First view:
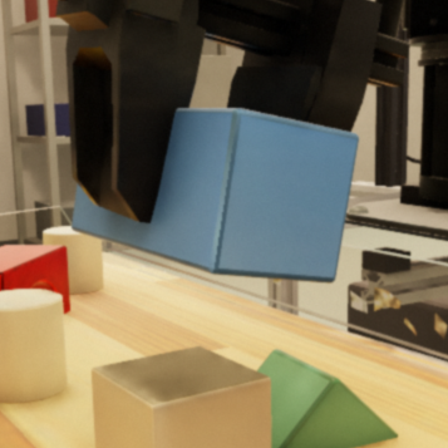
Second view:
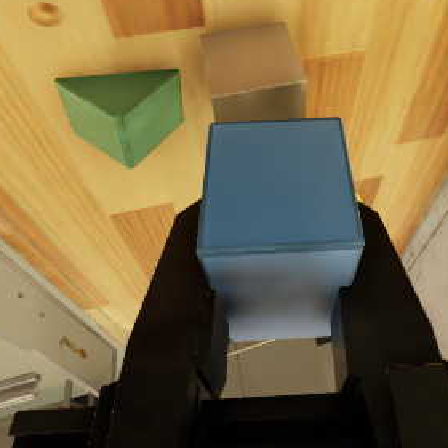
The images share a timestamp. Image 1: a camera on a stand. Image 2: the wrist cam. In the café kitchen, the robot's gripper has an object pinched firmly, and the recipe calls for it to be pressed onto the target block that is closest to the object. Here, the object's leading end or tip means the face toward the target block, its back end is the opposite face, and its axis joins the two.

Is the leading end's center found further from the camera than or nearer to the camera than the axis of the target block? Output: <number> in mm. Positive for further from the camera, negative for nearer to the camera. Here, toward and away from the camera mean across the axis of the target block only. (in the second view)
-4.4
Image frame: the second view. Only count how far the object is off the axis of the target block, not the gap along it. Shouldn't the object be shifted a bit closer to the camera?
No
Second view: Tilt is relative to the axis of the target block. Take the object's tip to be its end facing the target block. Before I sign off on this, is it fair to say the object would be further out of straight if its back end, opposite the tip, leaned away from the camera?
No
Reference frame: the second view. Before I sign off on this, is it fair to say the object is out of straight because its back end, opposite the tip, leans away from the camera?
No
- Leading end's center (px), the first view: [189, 254]
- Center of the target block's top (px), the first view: [178, 371]
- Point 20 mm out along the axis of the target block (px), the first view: [175, 283]
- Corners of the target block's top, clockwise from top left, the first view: [87, 366], [199, 344], [274, 376], [151, 405]
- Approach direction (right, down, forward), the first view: [0.03, 0.98, 0.19]
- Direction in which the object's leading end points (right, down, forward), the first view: [-0.14, 0.98, 0.10]
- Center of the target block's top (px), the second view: [262, 120]
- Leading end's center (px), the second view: [278, 188]
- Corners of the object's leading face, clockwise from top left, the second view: [208, 120], [342, 114], [324, 234], [234, 239]
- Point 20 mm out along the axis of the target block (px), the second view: [276, 174]
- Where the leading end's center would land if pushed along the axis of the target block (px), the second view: [258, 112]
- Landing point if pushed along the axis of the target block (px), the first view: [192, 375]
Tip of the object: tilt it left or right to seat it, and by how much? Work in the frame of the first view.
Right by 10°
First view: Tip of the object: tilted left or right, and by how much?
Left by 10°
